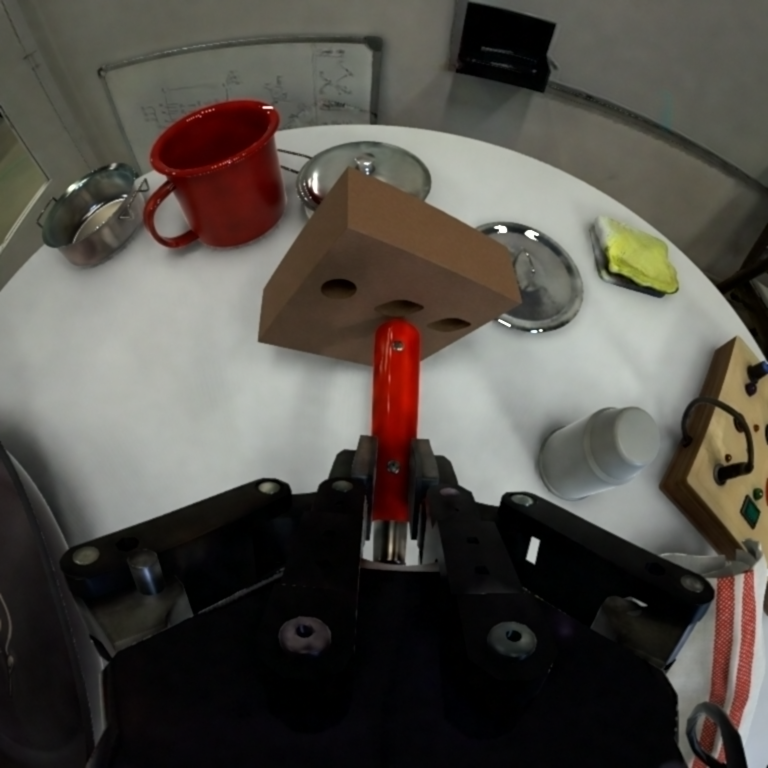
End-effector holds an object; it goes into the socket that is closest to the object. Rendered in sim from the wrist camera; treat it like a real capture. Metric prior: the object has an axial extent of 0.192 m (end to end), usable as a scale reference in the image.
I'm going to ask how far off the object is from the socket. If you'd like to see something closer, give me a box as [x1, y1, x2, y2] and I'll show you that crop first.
[320, 270, 530, 480]
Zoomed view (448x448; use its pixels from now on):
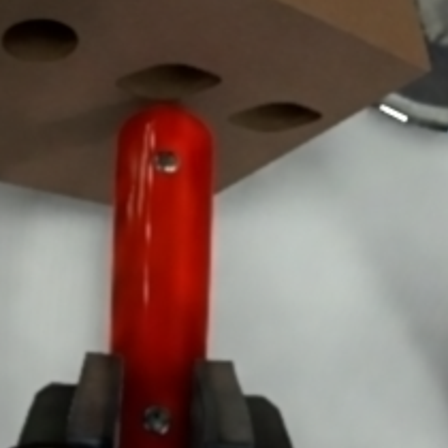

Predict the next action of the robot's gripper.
Swing the object's back end 5.0 deg right and 6.4 deg farther from the camera, pivoting on its leading end. Shift the object 1 mm right and 9 mm closer to the camera. Then guide it straight in.

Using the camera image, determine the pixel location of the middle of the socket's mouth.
[168, 81]

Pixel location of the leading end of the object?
[166, 109]

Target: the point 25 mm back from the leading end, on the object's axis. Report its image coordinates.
[163, 215]

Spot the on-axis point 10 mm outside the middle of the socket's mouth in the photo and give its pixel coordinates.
[171, 125]

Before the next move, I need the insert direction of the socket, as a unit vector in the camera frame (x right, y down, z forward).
[-0.05, -0.93, 0.35]

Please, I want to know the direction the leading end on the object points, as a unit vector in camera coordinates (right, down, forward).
[0.05, -0.89, 0.45]

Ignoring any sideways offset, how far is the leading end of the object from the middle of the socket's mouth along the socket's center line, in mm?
1 mm

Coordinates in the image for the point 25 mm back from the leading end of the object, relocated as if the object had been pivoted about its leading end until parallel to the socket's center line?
[174, 220]

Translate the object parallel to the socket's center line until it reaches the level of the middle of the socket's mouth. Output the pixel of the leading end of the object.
[166, 103]

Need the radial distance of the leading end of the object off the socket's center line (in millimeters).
9
